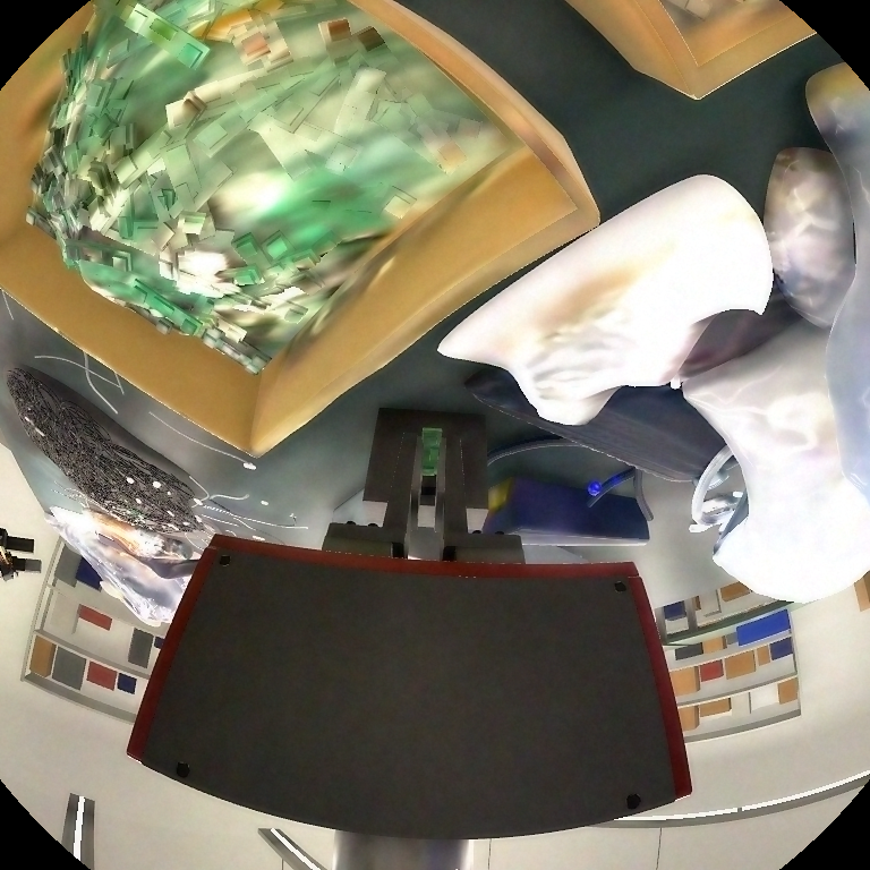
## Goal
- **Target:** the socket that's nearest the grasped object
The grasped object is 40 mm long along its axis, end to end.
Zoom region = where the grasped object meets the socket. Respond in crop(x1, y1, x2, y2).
crop(370, 400, 490, 520)
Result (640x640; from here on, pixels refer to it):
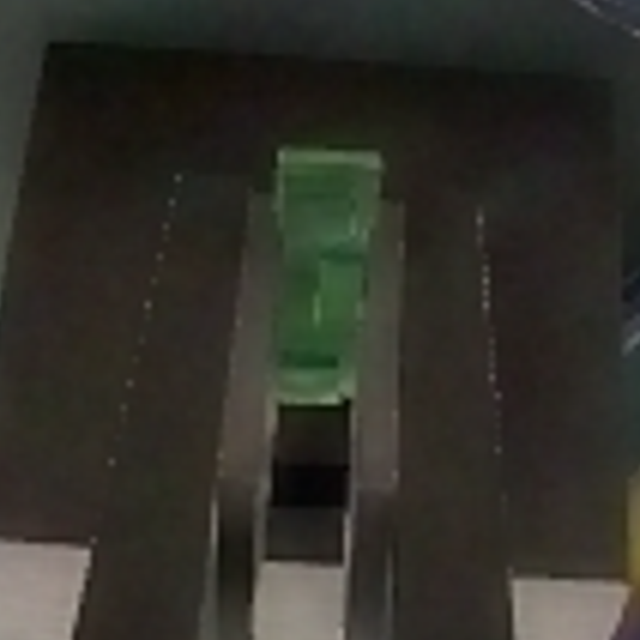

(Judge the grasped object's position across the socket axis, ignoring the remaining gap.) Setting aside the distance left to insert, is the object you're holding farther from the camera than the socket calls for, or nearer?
Farther

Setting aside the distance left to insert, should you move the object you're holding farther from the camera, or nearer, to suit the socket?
Nearer

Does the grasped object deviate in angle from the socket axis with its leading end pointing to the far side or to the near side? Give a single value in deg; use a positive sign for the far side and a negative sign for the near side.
3
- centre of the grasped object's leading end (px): (315, 395)
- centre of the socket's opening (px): (309, 485)
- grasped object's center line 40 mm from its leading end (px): (329, 164)
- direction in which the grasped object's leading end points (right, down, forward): [-0.04, 0.57, 0.82]
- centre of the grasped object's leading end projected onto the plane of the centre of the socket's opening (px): (309, 471)
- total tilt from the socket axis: 3°
